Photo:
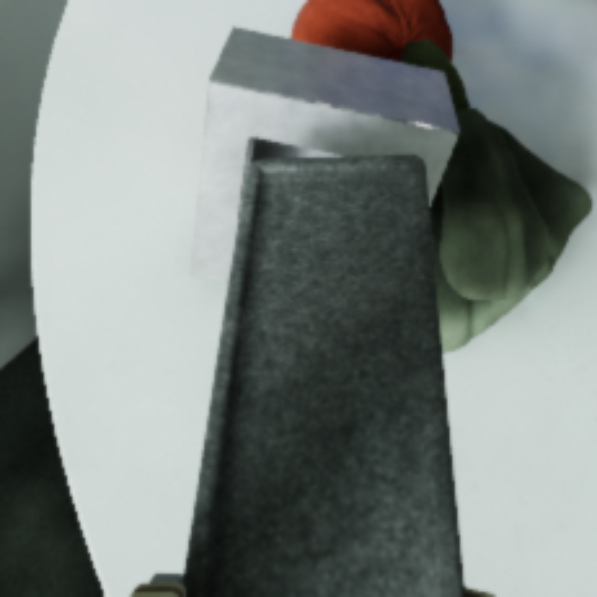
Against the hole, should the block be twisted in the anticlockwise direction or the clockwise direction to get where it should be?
clockwise
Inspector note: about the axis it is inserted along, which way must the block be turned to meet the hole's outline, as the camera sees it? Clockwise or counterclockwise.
clockwise
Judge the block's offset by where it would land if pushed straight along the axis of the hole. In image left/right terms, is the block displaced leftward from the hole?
No
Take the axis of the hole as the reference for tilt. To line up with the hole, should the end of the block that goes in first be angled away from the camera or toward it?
away
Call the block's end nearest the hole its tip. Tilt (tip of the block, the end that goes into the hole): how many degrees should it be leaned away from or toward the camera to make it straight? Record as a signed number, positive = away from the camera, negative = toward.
13.7°
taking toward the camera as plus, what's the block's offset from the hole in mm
+15.2 mm
